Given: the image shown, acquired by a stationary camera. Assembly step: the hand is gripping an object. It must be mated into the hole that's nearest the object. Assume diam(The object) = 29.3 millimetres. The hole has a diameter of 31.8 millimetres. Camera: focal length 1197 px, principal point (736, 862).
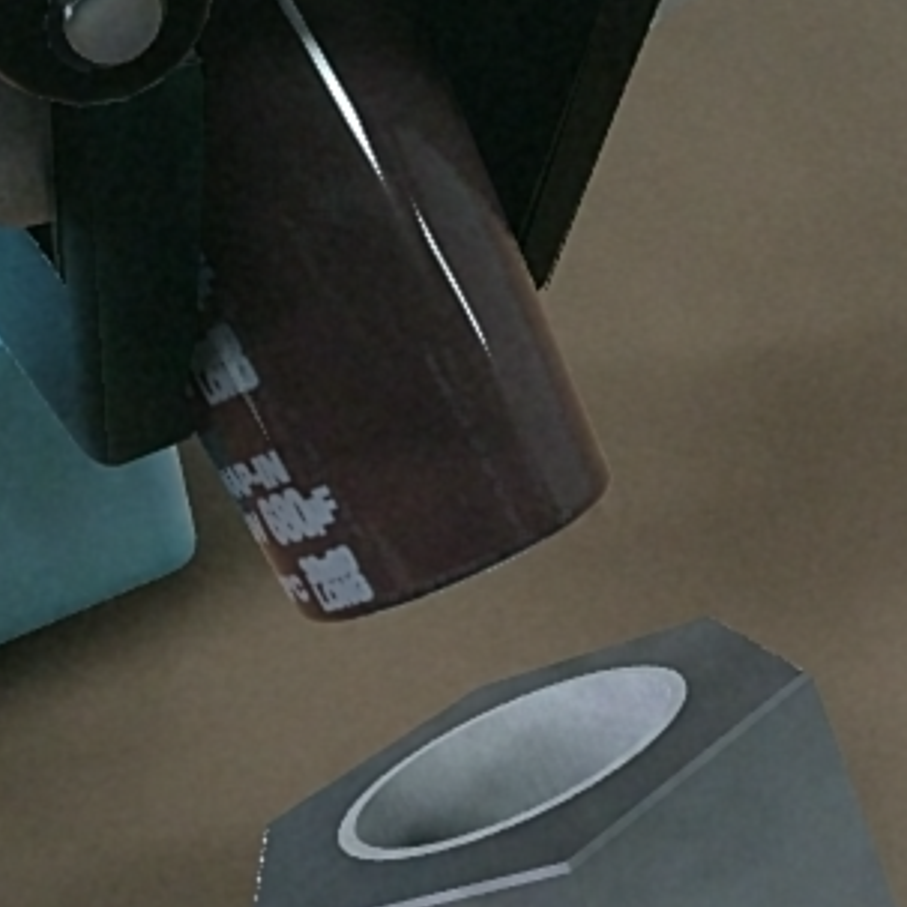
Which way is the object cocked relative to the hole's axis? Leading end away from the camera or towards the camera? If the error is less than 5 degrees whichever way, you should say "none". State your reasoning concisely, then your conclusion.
If it were straight, the object would be seen about 82° from end-on
It's seen about 81° from end-on
Its rear end leans 82 - 81 = 1° towards the camera, so its leading end points away from the camera
Final answer: none
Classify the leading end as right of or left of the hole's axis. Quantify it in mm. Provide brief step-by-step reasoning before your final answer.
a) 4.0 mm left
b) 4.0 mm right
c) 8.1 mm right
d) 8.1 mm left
Leading end at (461, 551), hole at (512, 754)
Gap along the axis ≈ 18.4 mm
Pushed straight in, it lands at (550, 735)
Its miss has a component of 42.7 px right
Scale that way ≈ 10.78 px/mm
Offset = 42.7 / 10.78 = 4.0 mm
Final answer: b
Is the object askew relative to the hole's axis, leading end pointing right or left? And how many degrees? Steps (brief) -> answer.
Leading end at (461, 551)
30 mm back along its center line: (279, 178)
If it were straight, that would be at (282, 179)
The difference has a component of 2.2 px left
At about 13.32 px/mm, that's 2.2 / 13.32 = 0.2 mm
Its rear end leans asin(0.2 / 30) = 0° that way
Final answer: 0 degrees
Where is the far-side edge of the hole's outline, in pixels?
(494, 712)
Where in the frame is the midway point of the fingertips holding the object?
(247, 271)
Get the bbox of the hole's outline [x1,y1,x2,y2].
[354, 673, 670, 848]
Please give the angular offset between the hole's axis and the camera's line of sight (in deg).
73 degrees
